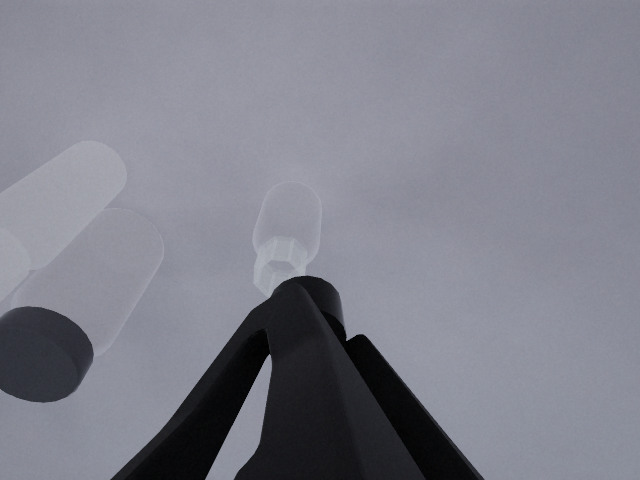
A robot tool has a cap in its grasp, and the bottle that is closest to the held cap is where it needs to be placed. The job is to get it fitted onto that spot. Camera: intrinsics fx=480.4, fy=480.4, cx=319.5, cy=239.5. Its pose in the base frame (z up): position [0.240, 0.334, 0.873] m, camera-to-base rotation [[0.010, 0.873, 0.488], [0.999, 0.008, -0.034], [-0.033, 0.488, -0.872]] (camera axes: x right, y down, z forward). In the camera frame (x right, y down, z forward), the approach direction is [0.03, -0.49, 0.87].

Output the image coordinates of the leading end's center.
[305, 305]
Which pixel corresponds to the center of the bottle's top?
[278, 277]
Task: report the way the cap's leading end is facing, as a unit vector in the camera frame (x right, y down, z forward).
[-0.04, -0.47, 0.88]
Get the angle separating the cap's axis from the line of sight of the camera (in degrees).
36.1°
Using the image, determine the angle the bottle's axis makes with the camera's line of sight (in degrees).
34.4°
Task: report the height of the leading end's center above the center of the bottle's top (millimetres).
7 mm
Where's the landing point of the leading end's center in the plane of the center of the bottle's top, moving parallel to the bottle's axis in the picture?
[306, 290]
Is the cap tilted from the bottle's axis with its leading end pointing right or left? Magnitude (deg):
Left, 4.1°
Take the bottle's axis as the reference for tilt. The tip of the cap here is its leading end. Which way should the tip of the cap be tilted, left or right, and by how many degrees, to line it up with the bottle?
Right, 4.1 degrees
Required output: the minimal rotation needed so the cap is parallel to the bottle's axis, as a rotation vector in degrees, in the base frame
[4, 1, 0]
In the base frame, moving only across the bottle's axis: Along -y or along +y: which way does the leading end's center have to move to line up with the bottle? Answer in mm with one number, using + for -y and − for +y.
7
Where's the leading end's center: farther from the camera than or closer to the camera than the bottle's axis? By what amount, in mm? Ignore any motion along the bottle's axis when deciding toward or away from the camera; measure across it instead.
Farther, 3 mm
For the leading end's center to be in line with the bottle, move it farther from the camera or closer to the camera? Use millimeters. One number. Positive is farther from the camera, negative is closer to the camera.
-3
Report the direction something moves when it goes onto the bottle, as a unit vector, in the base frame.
[0.00, 0.00, -1.00]
